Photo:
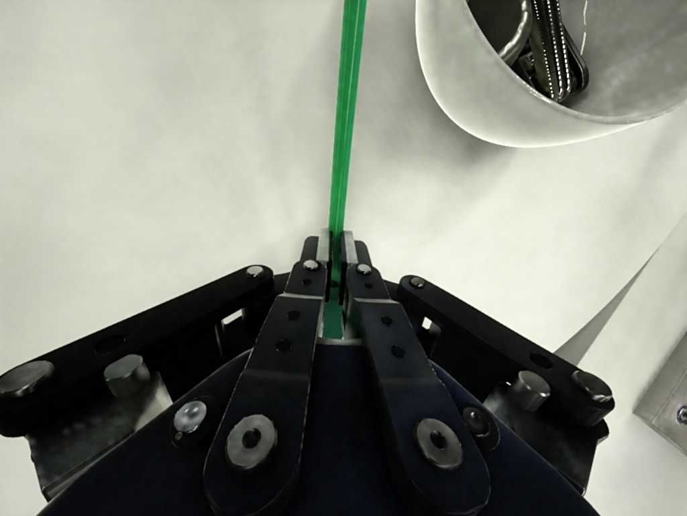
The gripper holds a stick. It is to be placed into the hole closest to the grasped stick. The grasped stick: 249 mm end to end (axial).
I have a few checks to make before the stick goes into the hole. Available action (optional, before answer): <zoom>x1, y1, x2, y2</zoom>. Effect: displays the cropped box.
<zoom>290, 200, 390, 300</zoom>
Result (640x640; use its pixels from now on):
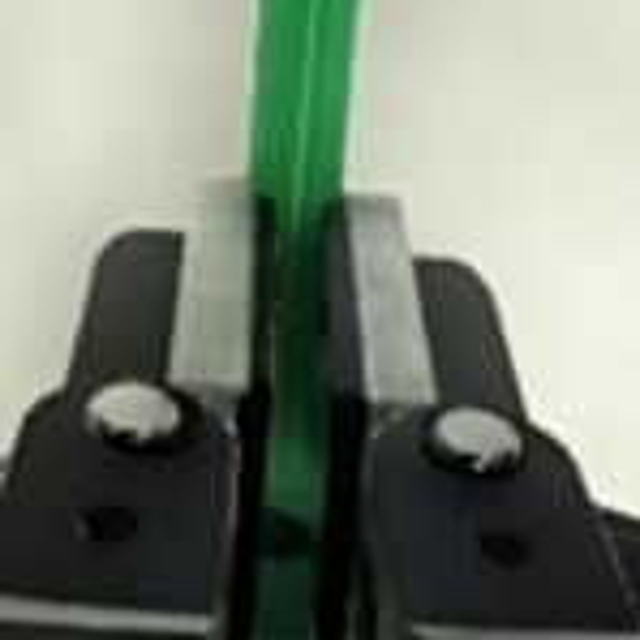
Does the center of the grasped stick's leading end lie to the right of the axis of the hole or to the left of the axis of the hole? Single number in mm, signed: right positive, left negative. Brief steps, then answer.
Leading end at (272, 465), hole at (258, 530)
Gap along the axis ≈ 6.5 mm
Pushed straight in, it lands at (257, 527)
Its miss has a component of 1.9 px left
Scale that way ≈ 11.06 px/mm
Offset = 1.9 / 11.06 = 0.2 mm
Answer: -0.2
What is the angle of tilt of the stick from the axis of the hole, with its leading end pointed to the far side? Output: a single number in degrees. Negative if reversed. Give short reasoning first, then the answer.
If it were straight, the stick would be seen about 63° from end-on
It's seen about 59° from end-on
Its rear end leans 63 - 59 = 4° to the near side, so its leading end points to the far side
Answer: 4
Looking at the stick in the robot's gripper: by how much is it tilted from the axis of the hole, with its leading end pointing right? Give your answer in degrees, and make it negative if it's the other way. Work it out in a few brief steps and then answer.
Leading end at (272, 465)
30 mm back along its center line: (302, 143)
If it were straight, that would be at (349, 144)
The difference has a component of 45.3 px left
At about 12.39 px/mm, that's 45.3 / 12.39 = 3.7 mm
Its rear end leans asin(3.7 / 30) = 7° that way, so its leading end points right
Answer: 7
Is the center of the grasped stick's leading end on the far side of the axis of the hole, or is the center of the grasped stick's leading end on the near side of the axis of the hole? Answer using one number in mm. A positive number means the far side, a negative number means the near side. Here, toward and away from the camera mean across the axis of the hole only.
0.5
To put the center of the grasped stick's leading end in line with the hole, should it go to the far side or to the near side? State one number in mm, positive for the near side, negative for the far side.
0.5
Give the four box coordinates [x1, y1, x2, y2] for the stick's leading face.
[227, 443, 317, 488]
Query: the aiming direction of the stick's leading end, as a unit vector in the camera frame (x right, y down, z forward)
[-0.10, 0.89, 0.45]
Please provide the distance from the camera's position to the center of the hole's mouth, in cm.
13.8 cm
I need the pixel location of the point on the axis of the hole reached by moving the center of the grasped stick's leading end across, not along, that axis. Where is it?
(273, 468)
